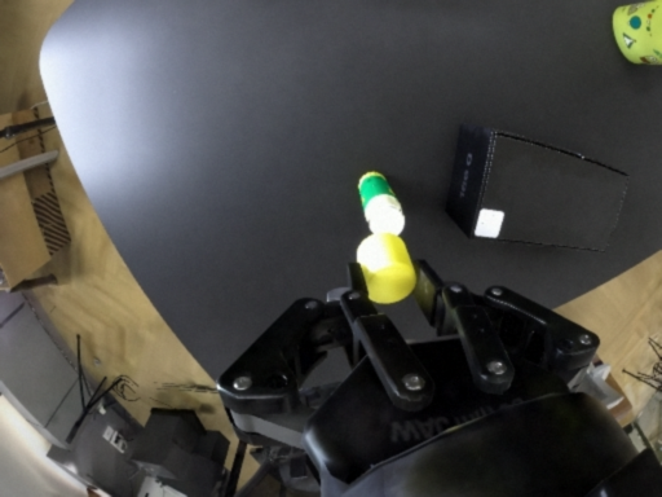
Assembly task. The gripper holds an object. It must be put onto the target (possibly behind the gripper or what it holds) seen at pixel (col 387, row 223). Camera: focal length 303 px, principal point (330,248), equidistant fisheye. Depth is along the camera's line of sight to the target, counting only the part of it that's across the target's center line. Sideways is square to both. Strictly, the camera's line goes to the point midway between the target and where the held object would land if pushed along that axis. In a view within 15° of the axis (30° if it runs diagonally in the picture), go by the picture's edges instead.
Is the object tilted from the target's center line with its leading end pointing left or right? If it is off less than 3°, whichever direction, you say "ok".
ok
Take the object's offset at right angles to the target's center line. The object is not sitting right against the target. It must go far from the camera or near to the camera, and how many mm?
Near to the camera, by 2.3 mm.
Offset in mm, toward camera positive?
-2.3 mm
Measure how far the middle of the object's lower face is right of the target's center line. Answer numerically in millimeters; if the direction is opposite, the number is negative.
-9.8
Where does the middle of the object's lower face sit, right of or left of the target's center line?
Left
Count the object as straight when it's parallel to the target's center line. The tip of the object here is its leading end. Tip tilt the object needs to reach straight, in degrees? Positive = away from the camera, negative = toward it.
+10°
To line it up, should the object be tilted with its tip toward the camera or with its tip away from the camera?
Tilt it 10° with its tip away from the camera.
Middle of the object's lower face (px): (381,253)
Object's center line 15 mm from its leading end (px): (385,268)
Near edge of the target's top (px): (382,208)
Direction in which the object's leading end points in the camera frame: [-0.03, -0.59, 0.81]
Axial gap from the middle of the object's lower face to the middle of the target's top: 35.5 mm
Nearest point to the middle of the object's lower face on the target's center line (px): (395,245)
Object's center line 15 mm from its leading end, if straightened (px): (384,265)
